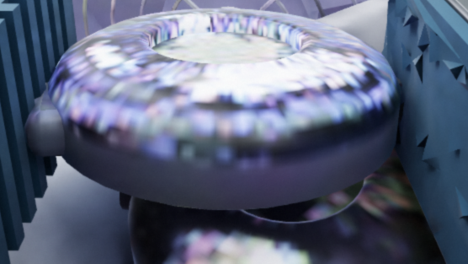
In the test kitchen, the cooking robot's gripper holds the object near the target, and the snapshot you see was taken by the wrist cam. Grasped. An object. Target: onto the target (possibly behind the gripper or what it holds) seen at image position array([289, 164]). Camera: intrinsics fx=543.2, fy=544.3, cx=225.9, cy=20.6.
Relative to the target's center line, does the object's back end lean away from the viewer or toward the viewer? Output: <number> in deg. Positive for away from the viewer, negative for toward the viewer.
8.6
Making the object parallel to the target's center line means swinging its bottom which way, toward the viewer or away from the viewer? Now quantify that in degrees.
8.6° away
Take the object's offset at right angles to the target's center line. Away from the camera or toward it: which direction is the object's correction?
Toward the camera.
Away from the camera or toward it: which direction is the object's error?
Away from the camera.
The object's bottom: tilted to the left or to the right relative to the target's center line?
left
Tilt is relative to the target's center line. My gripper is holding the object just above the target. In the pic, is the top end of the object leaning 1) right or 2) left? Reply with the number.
1
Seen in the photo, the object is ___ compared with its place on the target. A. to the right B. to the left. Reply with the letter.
B
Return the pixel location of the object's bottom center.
(224, 120)
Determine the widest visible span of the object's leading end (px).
344
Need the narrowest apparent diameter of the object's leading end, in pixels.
158
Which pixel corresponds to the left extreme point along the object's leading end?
(60, 115)
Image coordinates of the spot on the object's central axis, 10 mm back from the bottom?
(225, 50)
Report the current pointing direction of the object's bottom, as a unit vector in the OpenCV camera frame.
[-0.02, 0.96, 0.26]
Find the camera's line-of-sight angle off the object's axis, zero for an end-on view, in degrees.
64.4
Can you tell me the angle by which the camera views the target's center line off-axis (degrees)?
51.4
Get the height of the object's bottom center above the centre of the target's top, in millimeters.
6.0
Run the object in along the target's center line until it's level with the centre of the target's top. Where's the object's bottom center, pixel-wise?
(226, 155)
